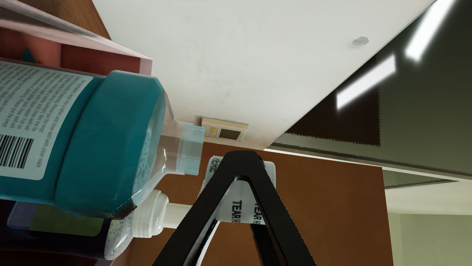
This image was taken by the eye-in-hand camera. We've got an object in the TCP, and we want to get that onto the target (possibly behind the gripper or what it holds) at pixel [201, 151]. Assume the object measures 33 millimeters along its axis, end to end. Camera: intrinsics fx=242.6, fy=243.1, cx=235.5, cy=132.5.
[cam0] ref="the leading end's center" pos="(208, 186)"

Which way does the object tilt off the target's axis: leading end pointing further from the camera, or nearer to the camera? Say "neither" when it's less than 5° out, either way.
Further

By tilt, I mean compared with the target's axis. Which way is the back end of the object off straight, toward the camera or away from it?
Toward the camera, by 10°.
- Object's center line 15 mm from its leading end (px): (237, 189)
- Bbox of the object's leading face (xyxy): [201, 155, 214, 218]
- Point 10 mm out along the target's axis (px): (220, 153)
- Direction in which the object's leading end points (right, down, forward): [-0.99, -0.09, 0.06]
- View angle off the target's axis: 89°
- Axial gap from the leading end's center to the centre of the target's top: 6.3 mm
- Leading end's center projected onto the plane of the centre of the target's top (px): (196, 184)
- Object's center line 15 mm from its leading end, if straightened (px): (237, 189)
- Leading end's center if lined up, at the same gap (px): (213, 152)
